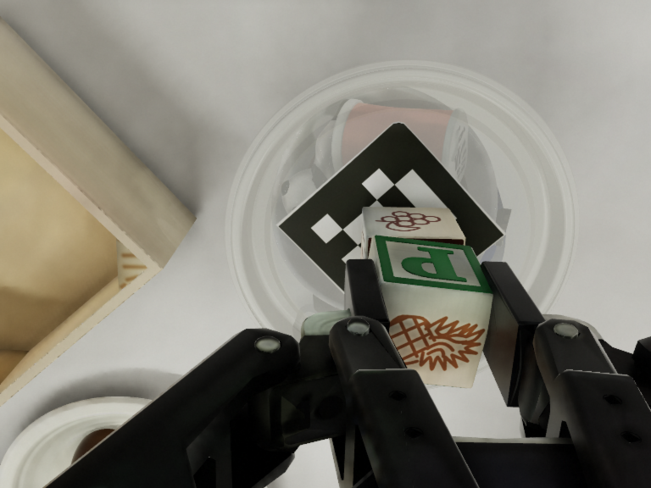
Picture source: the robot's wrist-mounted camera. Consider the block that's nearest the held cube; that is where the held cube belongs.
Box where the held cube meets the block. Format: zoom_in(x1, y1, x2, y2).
zoom_in(320, 190, 510, 380)
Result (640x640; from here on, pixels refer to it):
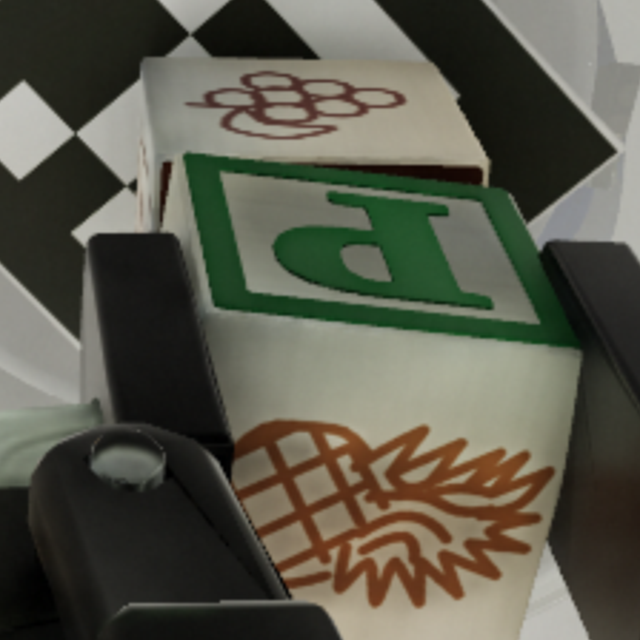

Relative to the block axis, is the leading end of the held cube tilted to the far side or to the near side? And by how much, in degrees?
Near side, 4°

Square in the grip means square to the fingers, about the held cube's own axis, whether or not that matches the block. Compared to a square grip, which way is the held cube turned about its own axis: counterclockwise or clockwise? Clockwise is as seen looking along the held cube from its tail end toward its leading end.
Clockwise

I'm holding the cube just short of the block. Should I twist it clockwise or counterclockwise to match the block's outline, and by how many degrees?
Counterclockwise, 7 degrees.

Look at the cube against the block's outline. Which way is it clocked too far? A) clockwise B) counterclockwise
A

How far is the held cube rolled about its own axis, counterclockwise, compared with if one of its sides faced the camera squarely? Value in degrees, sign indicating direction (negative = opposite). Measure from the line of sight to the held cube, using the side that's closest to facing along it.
-25

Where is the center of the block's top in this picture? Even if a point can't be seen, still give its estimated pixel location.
[312, 310]

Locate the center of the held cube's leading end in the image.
[312, 316]

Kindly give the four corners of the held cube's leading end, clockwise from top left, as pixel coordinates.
[174, 146], [512, 185], [439, 473], [122, 439]

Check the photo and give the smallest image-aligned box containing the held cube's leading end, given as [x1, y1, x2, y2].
[122, 146, 512, 473]

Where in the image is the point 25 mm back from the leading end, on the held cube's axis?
[356, 467]

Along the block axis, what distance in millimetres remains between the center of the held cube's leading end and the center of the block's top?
2 mm

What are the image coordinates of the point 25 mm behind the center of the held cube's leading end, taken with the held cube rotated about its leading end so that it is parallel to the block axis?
[349, 449]

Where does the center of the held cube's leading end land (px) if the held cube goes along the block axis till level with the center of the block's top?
[309, 305]
